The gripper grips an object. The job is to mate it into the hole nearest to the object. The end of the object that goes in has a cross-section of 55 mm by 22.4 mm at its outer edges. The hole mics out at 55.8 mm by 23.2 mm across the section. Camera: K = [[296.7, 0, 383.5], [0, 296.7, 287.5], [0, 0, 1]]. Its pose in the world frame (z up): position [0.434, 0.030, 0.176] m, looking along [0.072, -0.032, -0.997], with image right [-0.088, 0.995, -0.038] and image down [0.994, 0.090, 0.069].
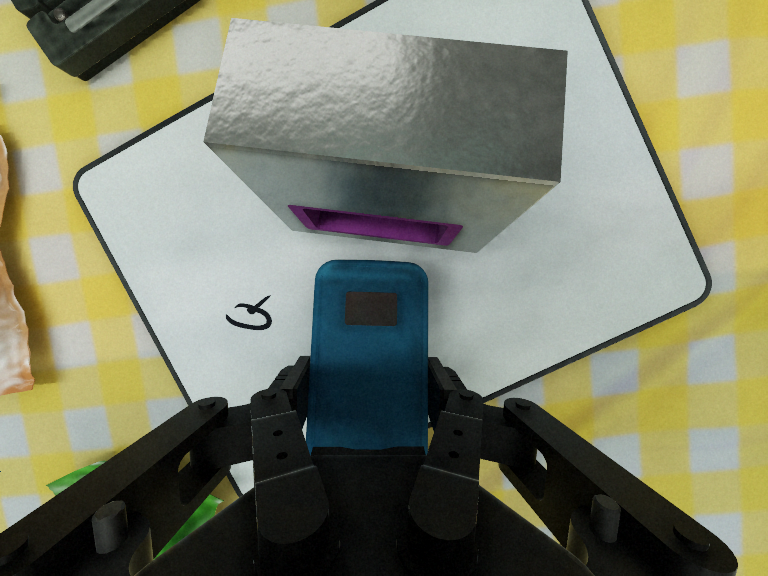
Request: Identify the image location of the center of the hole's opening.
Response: [375, 227]
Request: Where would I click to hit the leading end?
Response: [372, 264]
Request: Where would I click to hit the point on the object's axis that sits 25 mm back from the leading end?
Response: [371, 312]
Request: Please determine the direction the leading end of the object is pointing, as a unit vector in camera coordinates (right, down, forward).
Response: [0.02, -0.99, 0.14]
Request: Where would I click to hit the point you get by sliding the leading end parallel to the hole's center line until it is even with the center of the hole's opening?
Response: [374, 247]
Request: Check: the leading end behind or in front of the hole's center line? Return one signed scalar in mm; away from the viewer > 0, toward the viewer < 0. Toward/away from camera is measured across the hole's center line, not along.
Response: 32.9
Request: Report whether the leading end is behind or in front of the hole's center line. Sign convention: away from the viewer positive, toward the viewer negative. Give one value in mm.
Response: 32.9
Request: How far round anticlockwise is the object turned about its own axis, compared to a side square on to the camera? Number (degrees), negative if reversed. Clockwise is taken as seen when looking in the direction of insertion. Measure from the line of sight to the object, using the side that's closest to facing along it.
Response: -0.4
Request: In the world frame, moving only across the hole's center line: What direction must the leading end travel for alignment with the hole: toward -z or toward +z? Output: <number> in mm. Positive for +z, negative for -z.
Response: 32.1
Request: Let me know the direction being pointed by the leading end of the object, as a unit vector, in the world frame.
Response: [-0.98, -0.07, -0.20]
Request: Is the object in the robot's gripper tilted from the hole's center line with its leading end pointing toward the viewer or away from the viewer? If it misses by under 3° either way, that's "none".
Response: none
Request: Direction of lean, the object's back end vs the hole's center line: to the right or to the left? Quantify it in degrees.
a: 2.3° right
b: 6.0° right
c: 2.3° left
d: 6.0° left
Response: b
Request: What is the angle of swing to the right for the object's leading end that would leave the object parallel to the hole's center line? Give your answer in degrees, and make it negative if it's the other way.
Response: 6.0
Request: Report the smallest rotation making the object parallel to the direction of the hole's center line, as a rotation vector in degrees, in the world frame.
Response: [1, 0, -6]
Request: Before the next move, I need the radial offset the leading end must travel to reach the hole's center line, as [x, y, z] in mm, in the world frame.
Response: [-6.6, 2.1, 32.1]
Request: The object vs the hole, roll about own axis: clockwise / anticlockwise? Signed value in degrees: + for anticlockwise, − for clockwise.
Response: -4.0
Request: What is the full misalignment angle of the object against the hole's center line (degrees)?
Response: 6.0
